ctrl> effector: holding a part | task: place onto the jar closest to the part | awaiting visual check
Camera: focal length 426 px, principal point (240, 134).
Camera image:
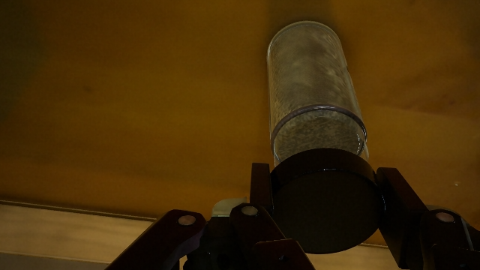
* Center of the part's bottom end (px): (320, 192)
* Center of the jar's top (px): (321, 161)
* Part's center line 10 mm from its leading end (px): (323, 211)
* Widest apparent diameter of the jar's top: 94 px
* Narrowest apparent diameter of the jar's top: 63 px
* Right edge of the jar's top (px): (369, 155)
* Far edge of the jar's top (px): (325, 191)
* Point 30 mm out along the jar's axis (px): (330, 219)
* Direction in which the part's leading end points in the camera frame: [0.02, -0.58, 0.82]
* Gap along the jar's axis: 2.0 cm
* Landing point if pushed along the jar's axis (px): (315, 156)
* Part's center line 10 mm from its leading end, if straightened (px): (323, 213)
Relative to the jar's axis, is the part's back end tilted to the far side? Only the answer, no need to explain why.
No
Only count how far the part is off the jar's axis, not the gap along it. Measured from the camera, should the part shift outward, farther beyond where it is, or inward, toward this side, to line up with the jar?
Outward
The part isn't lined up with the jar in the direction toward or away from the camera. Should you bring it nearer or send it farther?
Farther
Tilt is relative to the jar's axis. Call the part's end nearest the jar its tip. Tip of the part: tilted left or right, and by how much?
Left by 2°
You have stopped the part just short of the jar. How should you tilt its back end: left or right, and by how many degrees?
Left, 2°
